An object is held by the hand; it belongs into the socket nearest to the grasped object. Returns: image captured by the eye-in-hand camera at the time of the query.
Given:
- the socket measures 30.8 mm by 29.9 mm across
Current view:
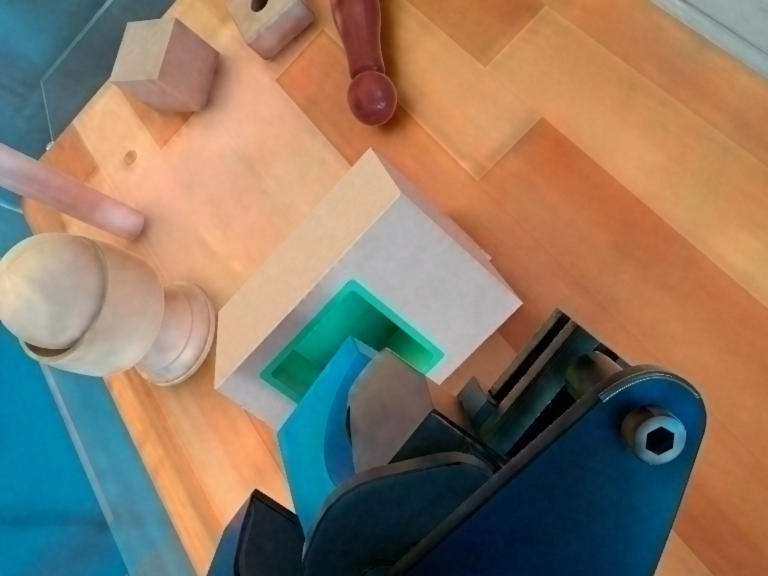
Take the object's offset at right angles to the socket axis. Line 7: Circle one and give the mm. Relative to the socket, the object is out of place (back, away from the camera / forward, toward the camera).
Back, away from the camera, 2.7 mm

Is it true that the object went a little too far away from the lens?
Yes

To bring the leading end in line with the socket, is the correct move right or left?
Right

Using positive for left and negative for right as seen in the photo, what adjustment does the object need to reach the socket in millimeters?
-1.4 mm

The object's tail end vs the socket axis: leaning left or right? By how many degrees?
Right, 5°

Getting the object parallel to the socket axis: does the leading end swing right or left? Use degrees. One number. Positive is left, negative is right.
-5

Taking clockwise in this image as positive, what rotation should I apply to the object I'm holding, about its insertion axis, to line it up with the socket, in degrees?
+6°
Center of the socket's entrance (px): [353, 365]
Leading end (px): [360, 410]
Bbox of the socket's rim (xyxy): [269, 288, 435, 435]
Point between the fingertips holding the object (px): [359, 471]
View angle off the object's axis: 33°
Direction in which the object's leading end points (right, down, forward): [-0.25, -0.35, 0.90]
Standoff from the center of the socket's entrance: 16.8 mm
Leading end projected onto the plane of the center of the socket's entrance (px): [350, 375]
